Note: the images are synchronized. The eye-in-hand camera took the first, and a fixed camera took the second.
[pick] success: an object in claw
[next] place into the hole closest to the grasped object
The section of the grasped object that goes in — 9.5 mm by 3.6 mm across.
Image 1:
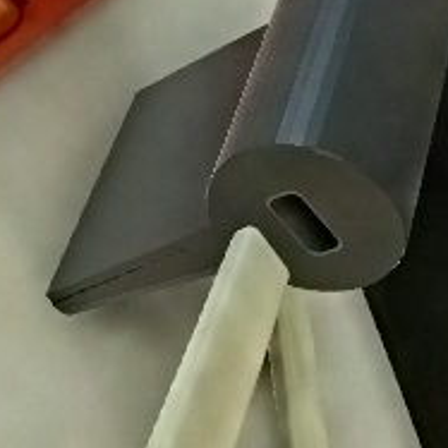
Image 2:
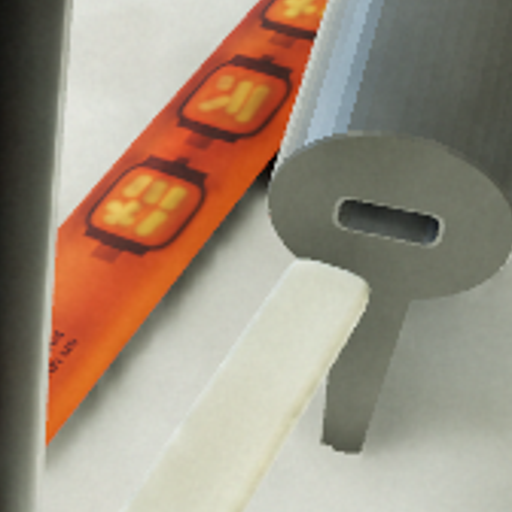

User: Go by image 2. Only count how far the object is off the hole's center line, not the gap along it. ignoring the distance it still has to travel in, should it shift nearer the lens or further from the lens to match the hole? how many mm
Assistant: nearer the lens, 2 mm
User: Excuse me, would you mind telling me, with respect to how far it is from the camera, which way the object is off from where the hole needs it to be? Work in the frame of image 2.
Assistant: Too far from the camera
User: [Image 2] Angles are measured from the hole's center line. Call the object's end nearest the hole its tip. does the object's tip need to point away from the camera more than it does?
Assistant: no
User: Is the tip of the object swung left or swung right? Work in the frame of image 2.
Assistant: It's swung right.
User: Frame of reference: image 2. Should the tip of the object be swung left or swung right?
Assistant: It should be swung left.
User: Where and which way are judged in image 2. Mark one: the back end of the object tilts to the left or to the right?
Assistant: left
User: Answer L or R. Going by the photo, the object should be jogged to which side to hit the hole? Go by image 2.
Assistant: R
